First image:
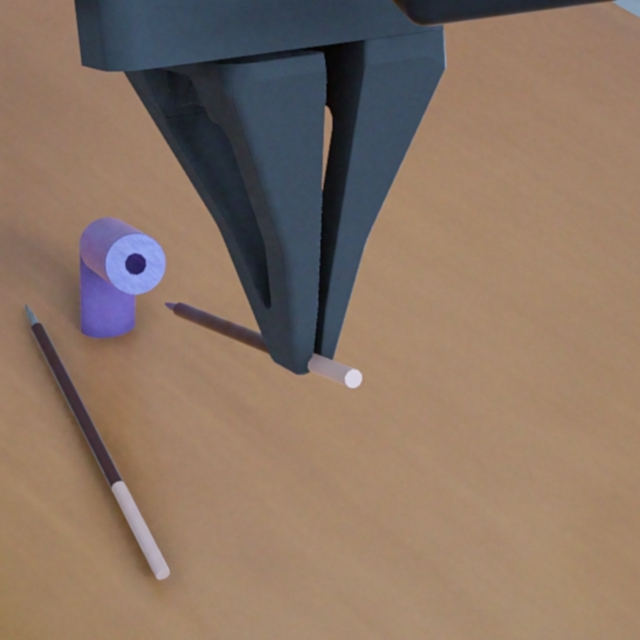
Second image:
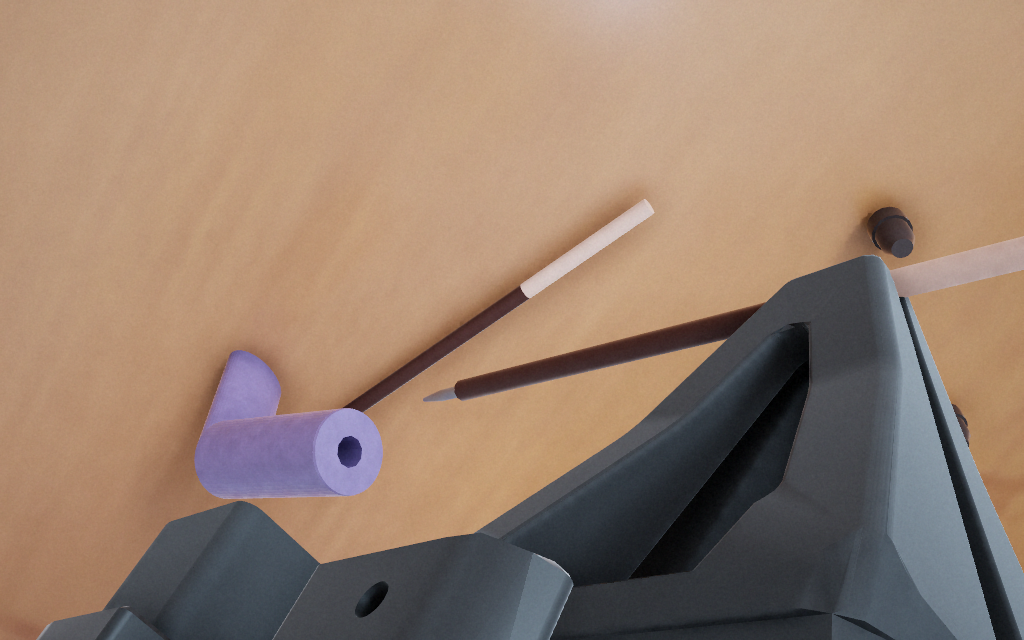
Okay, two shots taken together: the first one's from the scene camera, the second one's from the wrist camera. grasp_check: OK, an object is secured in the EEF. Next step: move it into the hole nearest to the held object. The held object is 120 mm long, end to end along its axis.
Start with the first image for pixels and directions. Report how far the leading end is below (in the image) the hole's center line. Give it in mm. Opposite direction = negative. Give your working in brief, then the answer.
Leading end at (165, 303), hole at (135, 264)
Gap along the axis ≈ 17.6 mm
Pushed straight in, it lands at (151, 294)
Its miss has a component of 30.8 px down in the image
Scale that way ≈ 3.55 px/mm
Offset = 30.8 / 3.55 = 8.7 mm
So: 8.7
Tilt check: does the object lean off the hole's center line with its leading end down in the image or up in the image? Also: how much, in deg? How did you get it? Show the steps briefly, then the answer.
Leading end at (165, 303)
50 mm back along its center line: (231, 330)
If it were straight, that would be at (209, 334)
The difference has a component of 3.1 px up in the image
At about 4.04 px/mm, that's 3.1 / 4.04 = 0.8 mm
Its back end leans asin(0.8 / 50) = 1° that way, so its leading end points down in the image
So: down, 1 degree
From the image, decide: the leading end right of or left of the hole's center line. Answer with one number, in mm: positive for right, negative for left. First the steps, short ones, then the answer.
Leading end at (165, 303), hole at (135, 264)
Gap along the axis ≈ 17.6 mm
Pushed straight in, it lands at (151, 294)
Its miss has a component of 15.5 px right
Scale that way ≈ 3.53 px/mm
Offset = 15.5 / 3.53 = 4.4 mm
So: 4.4
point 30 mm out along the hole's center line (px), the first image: (158, 279)
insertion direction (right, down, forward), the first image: [-0.30, -0.16, 0.94]
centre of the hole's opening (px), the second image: (349, 451)
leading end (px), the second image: (422, 400)
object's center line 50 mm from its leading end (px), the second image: (612, 353)
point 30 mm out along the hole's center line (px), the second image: (455, 445)
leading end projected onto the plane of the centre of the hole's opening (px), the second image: (363, 406)
